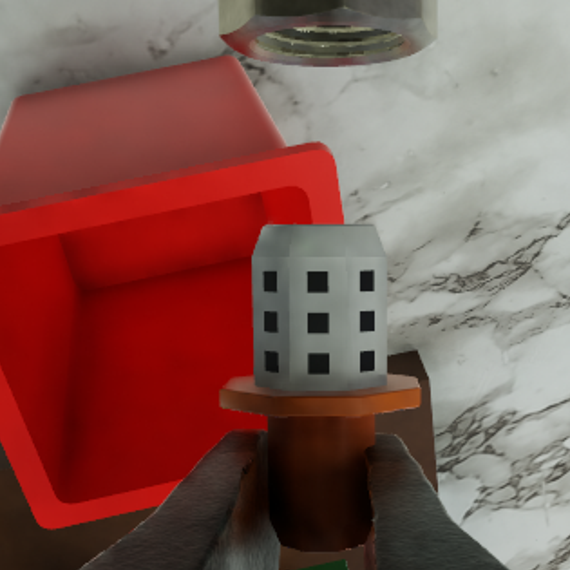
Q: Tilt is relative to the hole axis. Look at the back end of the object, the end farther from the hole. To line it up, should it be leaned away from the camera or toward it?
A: Toward it

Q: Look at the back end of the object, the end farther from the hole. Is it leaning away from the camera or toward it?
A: Away

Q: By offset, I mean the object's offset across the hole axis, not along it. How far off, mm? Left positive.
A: 2 mm
